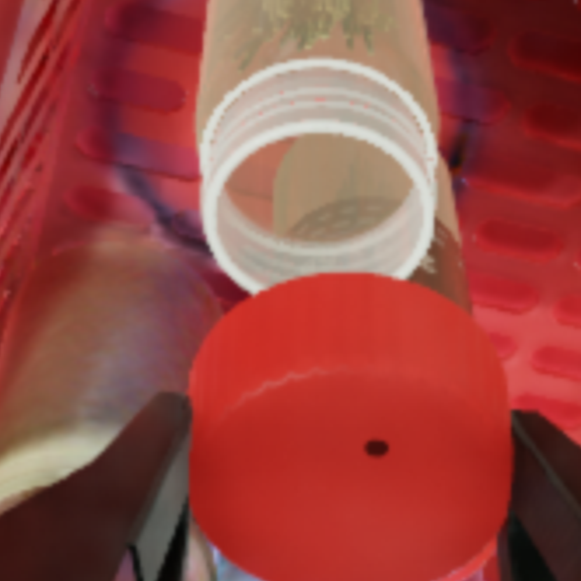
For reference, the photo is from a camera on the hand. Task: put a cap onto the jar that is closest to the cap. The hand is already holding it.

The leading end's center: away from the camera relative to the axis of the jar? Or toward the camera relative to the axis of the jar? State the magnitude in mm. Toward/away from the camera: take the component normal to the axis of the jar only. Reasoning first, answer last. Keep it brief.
Leading end at (347, 396), jar at (319, 221)
Gap along the axis ≈ 27.5 mm
Pushed straight on, it lands at (341, 268)
Its miss has a component of 47.7 px away from the camera
Scale that way ≈ 5.39 px/mm
Offset = 47.7 / 5.39 = 8.8 mm
So: away, 8.8 mm
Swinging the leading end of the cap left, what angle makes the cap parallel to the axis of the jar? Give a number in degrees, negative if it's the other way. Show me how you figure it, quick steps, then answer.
Leading end at (347, 396)
10 mm back along its center line: (348, 451)
If it were straight, that would be at (349, 451)
The difference has a component of 1.1 px left
At about 7.8 px/mm, that's 1.1 / 7.8 = 0.1 mm
Its rear end leans asin(0.1 / 10) = 1° that way, so its leading end points right
So: 1
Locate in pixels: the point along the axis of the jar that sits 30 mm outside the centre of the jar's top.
(322, 359)
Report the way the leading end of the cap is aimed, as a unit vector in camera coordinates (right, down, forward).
[0.03, -0.48, 0.88]
